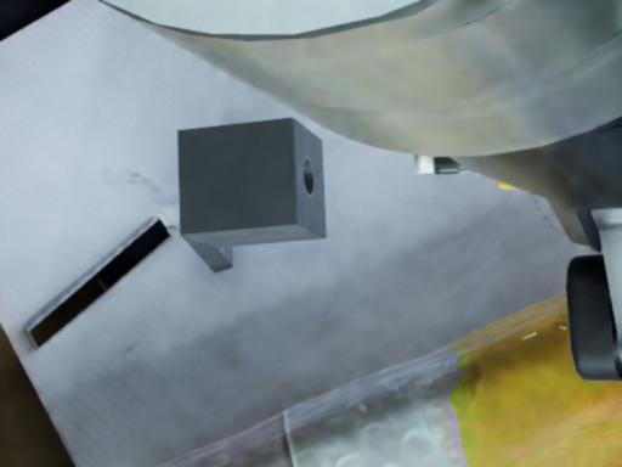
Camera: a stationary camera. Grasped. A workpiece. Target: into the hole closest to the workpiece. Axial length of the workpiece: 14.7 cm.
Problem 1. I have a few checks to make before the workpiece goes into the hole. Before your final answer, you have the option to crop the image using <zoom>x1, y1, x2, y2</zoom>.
<zoom>230, 70, 470, 310</zoom>
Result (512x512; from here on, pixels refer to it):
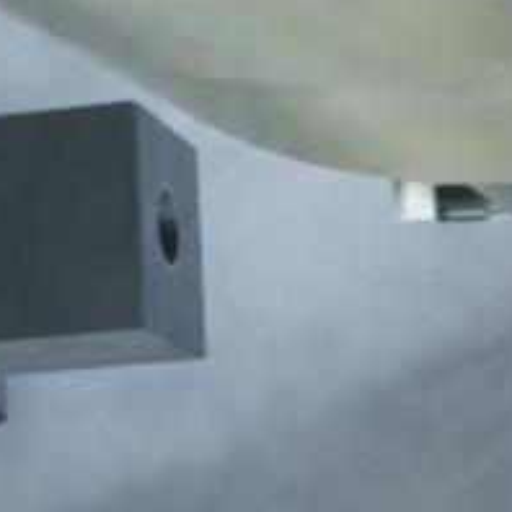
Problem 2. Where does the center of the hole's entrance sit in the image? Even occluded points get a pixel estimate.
[168, 227]
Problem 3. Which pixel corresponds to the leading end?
[394, 195]
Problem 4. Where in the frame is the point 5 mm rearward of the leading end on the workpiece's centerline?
[433, 194]
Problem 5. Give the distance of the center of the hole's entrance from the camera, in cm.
34.0 cm
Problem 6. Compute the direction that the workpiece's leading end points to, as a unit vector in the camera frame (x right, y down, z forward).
[-0.98, 0.02, 0.18]
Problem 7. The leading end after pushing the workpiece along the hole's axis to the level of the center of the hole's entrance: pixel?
[157, 219]
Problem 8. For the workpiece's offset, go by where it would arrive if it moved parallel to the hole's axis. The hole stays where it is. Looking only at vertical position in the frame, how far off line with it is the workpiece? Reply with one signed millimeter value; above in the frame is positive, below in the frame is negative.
+1.2 mm
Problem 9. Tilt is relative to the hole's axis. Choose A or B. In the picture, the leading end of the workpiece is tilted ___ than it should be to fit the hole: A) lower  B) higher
B
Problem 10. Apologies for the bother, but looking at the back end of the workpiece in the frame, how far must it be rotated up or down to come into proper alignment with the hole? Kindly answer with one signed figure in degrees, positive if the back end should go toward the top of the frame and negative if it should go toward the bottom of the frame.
+4°
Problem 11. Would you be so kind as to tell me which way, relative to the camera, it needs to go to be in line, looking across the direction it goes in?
Away from the camera
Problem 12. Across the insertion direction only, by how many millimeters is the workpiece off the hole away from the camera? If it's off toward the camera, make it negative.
-4.9 mm
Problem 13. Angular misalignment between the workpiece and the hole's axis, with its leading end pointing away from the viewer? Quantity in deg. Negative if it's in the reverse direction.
-5
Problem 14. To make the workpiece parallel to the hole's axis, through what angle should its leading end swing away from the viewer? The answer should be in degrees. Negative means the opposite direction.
+5
